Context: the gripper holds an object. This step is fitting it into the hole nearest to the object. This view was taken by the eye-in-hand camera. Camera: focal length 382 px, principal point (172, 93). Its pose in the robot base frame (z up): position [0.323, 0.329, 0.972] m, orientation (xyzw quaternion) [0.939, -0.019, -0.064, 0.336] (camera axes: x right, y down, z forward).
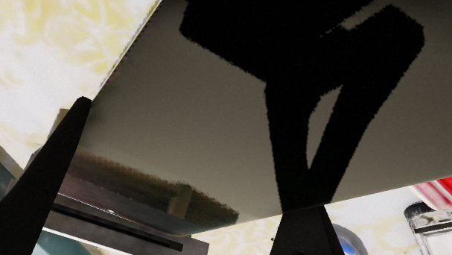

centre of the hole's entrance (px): (112, 225)
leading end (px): (109, 210)
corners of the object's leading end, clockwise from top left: (48, 184), (166, 230), (165, 234), (46, 188)
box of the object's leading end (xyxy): [46, 184, 166, 234]
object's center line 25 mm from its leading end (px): (127, 201)
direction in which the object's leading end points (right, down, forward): [-0.44, 0.40, 0.80]
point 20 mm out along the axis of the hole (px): (120, 223)
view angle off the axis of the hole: 9.8°
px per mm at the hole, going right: 2.0
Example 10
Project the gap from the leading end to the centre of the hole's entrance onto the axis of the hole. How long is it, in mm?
Hard to tell from nearly end-on: roughly 0 to 12 mm. A side view would settle it.
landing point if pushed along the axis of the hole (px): (106, 211)
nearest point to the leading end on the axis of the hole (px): (115, 225)
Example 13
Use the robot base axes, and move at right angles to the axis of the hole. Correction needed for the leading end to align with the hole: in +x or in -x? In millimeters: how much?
3 mm +x
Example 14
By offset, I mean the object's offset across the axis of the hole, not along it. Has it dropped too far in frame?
No
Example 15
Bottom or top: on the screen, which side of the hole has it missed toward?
top
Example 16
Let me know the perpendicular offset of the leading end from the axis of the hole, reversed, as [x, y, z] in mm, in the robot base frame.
[3.5, -4.3, 4.8]
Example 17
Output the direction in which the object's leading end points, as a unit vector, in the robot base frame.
[-0.54, -0.78, -0.31]
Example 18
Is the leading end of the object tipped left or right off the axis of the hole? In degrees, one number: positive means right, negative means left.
-8.4
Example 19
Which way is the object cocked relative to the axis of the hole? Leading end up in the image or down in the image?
down
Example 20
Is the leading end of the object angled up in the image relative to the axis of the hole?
no
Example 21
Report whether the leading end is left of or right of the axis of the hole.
left
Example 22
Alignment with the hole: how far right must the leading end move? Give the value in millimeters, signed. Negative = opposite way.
3
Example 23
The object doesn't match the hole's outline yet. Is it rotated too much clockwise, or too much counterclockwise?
It's rotated too much clockwise.
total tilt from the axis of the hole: 9.6°
